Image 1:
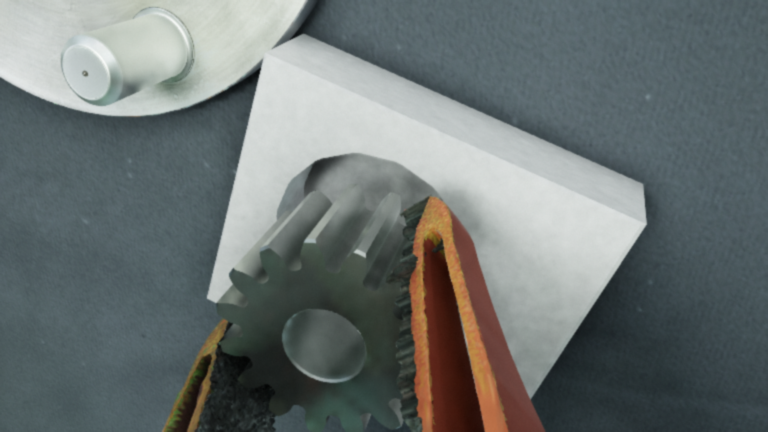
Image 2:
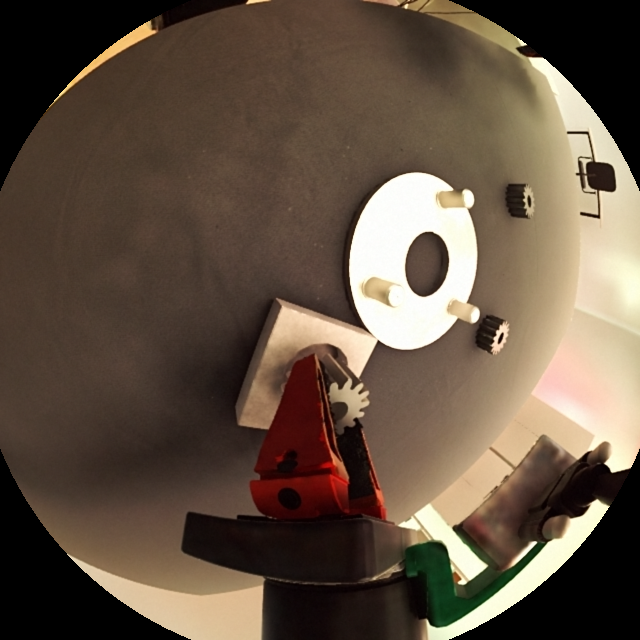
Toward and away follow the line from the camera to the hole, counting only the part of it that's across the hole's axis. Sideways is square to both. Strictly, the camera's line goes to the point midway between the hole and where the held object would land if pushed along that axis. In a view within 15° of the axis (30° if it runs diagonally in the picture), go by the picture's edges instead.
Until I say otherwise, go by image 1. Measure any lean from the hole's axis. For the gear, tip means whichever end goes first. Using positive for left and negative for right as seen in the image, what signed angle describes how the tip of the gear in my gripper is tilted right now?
2°
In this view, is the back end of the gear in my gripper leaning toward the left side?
No
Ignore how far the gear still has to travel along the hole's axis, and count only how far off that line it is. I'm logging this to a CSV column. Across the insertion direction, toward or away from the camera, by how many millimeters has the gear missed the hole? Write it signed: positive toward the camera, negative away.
-2.1
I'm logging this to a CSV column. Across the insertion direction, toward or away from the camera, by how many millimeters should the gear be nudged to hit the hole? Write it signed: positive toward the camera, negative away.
2.1
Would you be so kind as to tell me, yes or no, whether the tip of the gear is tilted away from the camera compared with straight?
Yes
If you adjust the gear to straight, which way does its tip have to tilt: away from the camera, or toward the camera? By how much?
Toward the camera, 3 degrees
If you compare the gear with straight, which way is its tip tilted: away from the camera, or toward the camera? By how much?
Away from the camera, 3 degrees
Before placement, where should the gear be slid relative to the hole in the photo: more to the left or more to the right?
It should be slid more to the left.
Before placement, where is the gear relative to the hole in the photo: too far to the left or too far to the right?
It's too far to the right.
